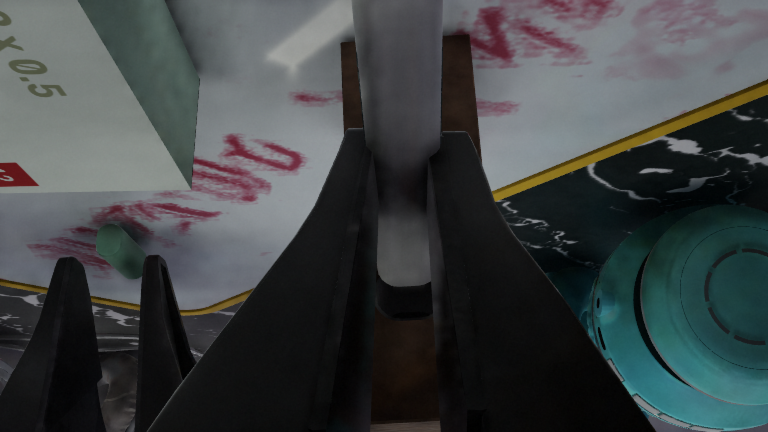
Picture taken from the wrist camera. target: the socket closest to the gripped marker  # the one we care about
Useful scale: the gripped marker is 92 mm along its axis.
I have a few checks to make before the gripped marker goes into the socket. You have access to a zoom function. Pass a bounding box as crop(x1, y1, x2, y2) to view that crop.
crop(320, 150, 540, 370)
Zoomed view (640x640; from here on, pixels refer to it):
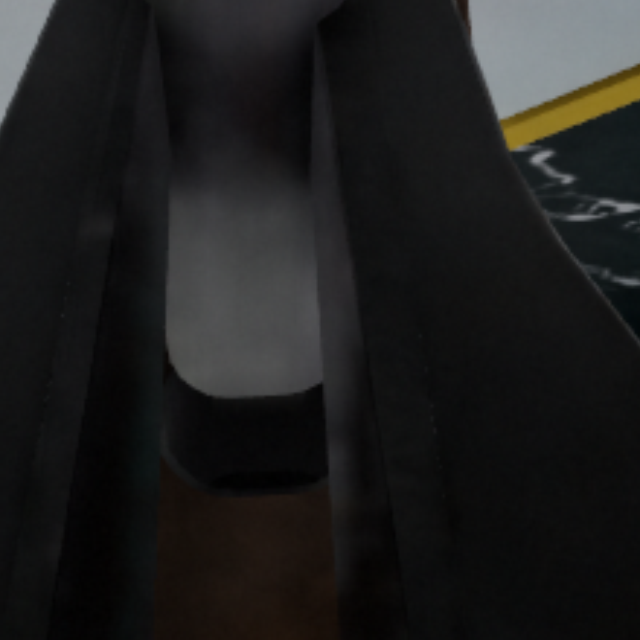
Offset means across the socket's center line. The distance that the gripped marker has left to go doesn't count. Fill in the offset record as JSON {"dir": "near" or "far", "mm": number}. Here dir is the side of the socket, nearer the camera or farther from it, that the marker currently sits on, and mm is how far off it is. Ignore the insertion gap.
{"dir": "far", "mm": 5}
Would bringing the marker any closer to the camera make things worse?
No
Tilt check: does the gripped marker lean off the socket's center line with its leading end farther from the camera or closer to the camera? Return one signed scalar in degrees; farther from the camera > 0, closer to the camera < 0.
-12
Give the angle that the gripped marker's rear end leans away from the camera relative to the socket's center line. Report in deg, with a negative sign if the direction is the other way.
12
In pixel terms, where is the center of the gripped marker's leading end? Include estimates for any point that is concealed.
[255, 345]
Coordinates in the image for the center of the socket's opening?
[261, 417]
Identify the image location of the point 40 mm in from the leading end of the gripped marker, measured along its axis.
[243, 31]
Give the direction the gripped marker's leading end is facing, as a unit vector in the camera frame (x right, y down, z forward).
[0.04, 0.54, 0.84]
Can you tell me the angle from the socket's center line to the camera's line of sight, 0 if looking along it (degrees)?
16°
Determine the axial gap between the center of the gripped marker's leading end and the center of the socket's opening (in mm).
1 mm
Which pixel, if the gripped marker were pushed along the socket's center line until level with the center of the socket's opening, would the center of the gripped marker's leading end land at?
[255, 350]
